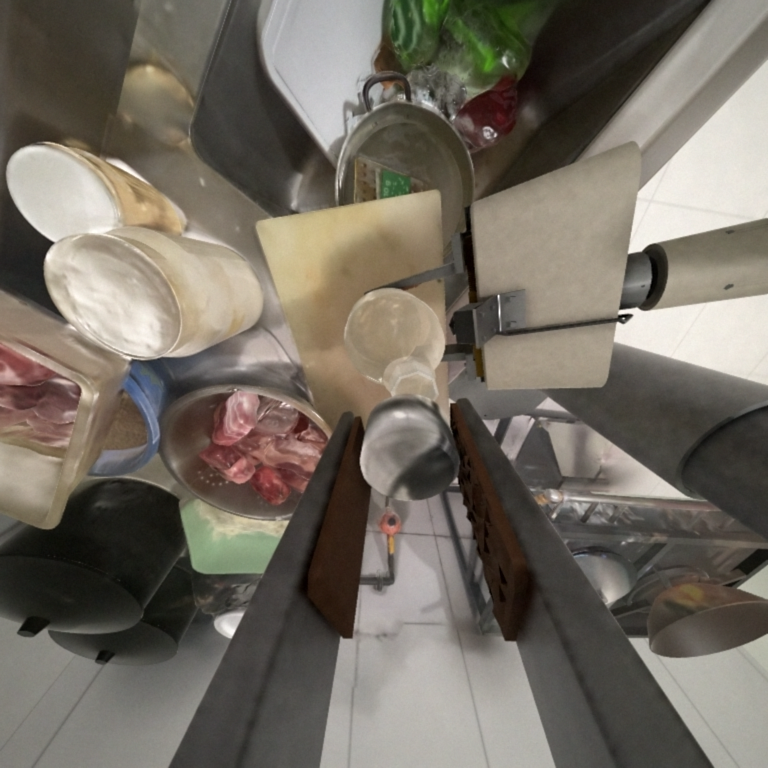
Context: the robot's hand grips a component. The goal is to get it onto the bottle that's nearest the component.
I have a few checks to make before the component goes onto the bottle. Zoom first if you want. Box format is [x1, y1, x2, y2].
[320, 310, 490, 480]
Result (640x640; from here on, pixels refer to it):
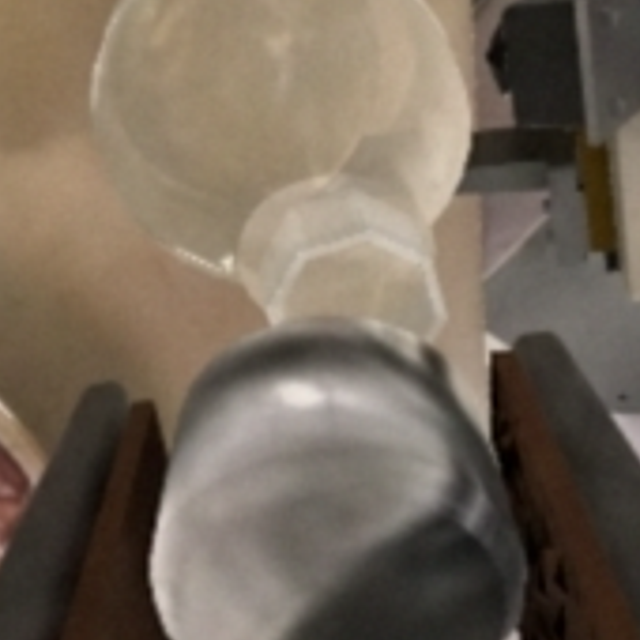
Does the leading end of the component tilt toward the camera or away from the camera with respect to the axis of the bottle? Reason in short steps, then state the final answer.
If it were straight, the component would be seen about 36° from end-on
It's seen about 40° from end-on
Its rear end leans 40 - 36 = 4° away from the camera, so its leading end points toward the camera
Final answer: Toward
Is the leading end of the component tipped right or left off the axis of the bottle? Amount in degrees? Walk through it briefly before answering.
Leading end at [328, 445]
20 mm back along its center line: [337, 614]
If it were straight, that would be at [359, 599]
The difference has a component of 25.6 px left
At about 12.89 px/mm, that's 25.6 / 12.89 = 2.0 mm
Its rear end leans asin(2.0 / 20) = 6° that way, so its leading end points right
Final answer: Right, 6 degrees
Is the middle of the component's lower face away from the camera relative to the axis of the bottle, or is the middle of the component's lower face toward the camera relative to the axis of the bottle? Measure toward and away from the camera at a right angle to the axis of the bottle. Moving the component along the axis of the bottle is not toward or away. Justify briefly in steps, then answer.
Leading end at [328, 445], bottle at [358, 315]
Gap along the axis ≈ 34.9 mm
Pushed straight on, it lands at [297, 290]
Its miss has a component of 39.9 px toward the camera
Scale that way ≈ 6.62 px/mm
Offset = 39.9 / 6.62 = 6.0 mm
Final answer: Toward
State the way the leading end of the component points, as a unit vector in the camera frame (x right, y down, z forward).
[0.05, -0.49, 0.87]
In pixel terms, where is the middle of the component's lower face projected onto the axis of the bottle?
[410, 477]
